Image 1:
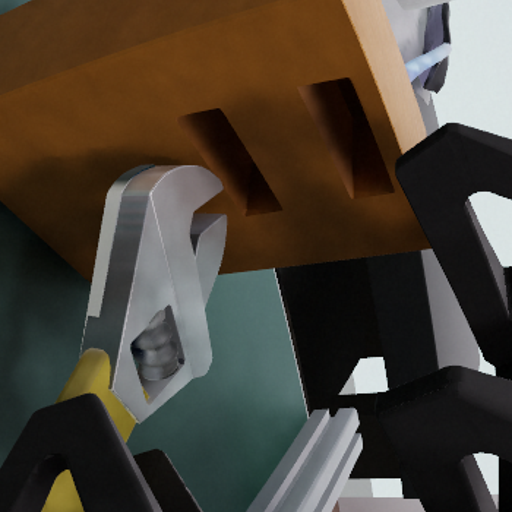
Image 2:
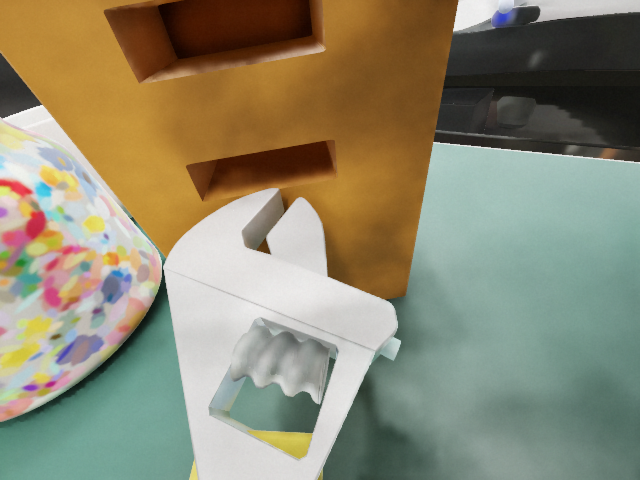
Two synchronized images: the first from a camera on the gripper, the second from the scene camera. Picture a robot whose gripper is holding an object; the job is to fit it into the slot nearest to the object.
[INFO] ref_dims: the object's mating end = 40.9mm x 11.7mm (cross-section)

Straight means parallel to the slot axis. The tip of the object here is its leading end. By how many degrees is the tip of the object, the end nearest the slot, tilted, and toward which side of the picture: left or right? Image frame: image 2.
7° to the right

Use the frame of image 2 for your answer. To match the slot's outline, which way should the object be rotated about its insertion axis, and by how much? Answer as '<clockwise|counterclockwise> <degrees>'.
counterclockwise 4

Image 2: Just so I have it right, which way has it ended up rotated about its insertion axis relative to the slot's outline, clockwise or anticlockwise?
Clockwise

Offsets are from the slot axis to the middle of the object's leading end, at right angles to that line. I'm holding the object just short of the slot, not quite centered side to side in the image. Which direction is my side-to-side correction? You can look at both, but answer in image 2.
Leftward.

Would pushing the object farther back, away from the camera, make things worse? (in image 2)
Yes

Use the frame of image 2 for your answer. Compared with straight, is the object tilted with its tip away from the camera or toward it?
It's tilted with its tip toward the camera.

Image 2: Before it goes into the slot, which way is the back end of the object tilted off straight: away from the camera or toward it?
The back end is tilted 12° away from the camera.
